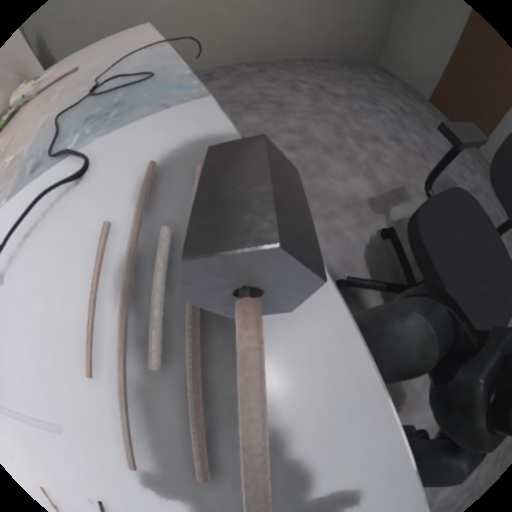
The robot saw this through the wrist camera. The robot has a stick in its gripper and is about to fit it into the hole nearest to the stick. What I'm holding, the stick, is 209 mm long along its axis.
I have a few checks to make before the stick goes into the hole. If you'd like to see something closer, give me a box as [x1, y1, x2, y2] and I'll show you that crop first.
[190, 270, 330, 410]
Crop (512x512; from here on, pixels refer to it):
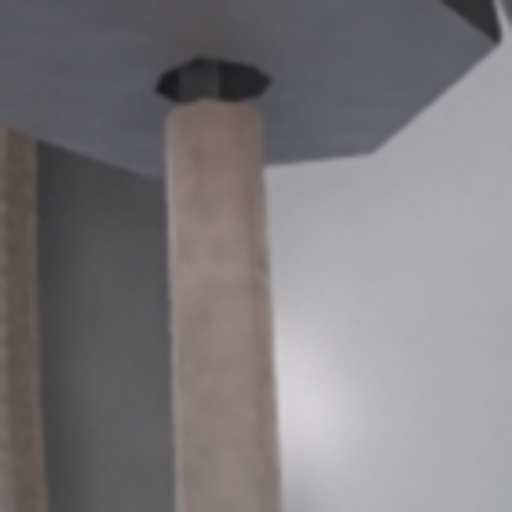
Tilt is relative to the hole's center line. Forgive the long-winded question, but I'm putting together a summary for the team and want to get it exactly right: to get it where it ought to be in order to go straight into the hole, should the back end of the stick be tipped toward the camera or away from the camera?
Toward
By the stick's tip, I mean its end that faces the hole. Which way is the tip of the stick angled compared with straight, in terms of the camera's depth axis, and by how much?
Toward the camera, 6°
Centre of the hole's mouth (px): (213, 84)
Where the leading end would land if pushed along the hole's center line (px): (211, 87)
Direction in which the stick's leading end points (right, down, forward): [-0.04, -0.87, 0.49]
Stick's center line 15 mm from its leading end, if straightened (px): (215, 312)
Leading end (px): (211, 114)
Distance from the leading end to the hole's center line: 0.6 mm
